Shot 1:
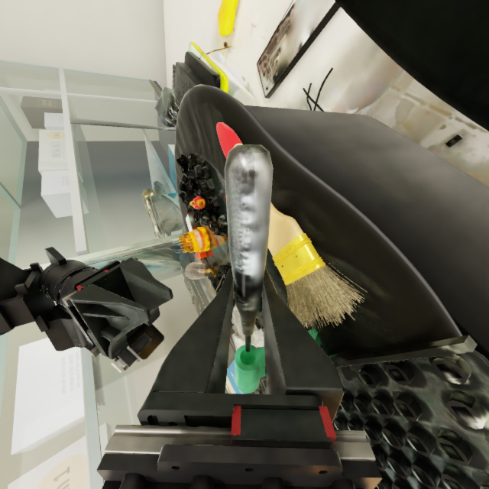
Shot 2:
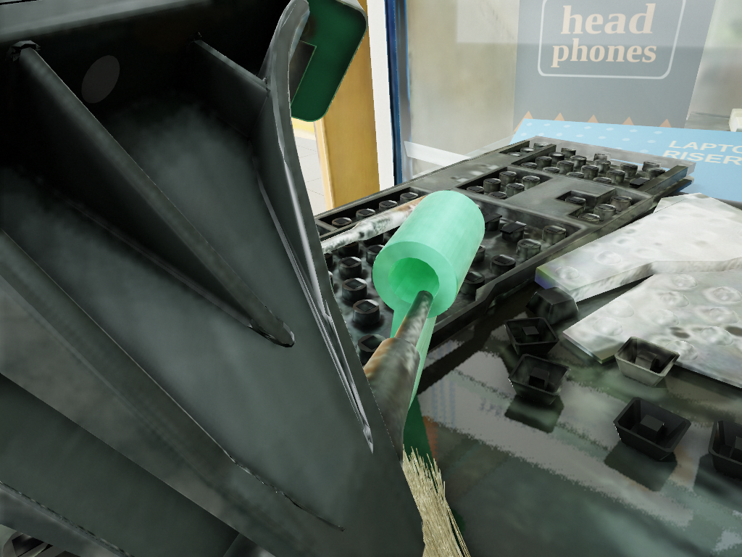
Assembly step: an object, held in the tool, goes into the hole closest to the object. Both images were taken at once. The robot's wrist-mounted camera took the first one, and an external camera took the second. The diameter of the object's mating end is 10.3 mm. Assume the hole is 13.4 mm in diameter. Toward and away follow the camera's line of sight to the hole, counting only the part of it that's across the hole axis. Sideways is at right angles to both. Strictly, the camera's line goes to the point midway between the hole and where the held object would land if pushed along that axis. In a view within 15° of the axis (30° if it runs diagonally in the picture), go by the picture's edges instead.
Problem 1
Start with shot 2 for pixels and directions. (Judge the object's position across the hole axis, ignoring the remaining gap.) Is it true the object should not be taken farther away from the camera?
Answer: Yes

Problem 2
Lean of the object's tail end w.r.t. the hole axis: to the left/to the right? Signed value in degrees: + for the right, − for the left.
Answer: 2.7
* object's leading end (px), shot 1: (248, 349)
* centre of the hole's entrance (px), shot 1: (247, 356)
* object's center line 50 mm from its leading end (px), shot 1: (248, 305)
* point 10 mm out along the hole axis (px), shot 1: (248, 349)
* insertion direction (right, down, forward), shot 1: [0.00, 0.87, 0.50]
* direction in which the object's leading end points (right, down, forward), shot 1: [0.01, 0.89, 0.46]
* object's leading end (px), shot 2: (424, 298)
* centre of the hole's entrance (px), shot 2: (413, 281)
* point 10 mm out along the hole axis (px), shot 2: (400, 301)
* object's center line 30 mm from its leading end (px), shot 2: (389, 376)
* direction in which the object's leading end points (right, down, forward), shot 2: [0.32, -0.49, 0.81]
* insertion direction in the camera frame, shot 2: [0.36, -0.47, 0.81]
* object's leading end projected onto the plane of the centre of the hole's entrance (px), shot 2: (427, 292)
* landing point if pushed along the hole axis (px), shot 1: (248, 351)
